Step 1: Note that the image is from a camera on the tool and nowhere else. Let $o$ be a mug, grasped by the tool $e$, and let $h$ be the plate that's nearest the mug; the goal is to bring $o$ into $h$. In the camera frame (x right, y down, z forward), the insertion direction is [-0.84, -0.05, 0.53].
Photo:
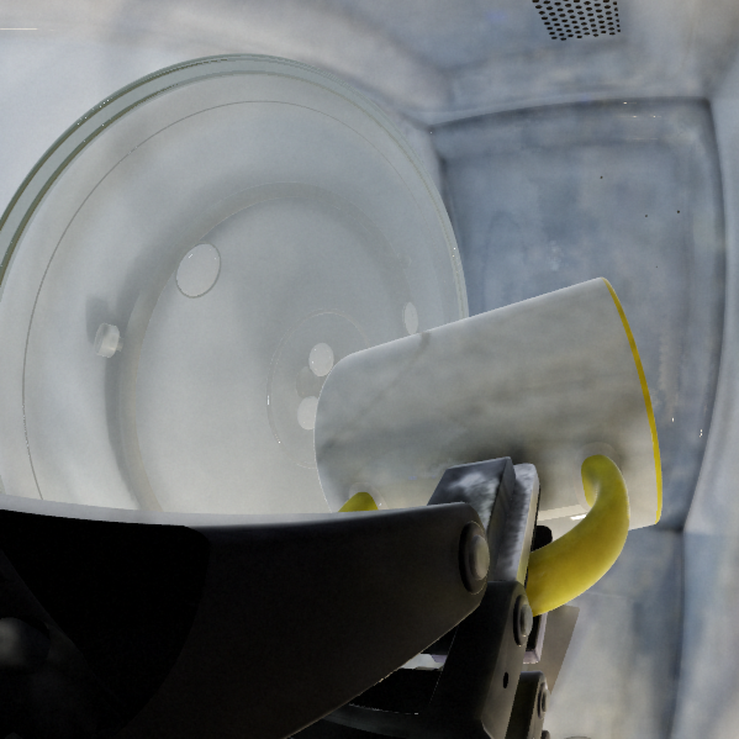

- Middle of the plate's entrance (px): (344, 392)
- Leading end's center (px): (378, 453)
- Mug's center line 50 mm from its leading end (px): (502, 430)
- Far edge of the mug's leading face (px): (423, 456)
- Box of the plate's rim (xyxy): [2, 78, 464, 672]
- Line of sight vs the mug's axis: 59°
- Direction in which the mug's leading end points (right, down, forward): [-0.86, 0.26, 0.43]
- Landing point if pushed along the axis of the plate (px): (344, 445)
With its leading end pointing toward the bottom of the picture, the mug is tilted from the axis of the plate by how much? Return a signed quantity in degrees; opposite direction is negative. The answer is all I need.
19
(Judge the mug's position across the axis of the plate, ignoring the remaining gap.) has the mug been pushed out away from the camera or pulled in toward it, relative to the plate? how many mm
pushed out away from the camera, 6.8 mm
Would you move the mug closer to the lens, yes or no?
Yes
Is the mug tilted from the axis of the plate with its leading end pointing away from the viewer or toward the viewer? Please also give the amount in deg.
Toward, 1°
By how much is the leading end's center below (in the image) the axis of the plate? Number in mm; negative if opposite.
21.2
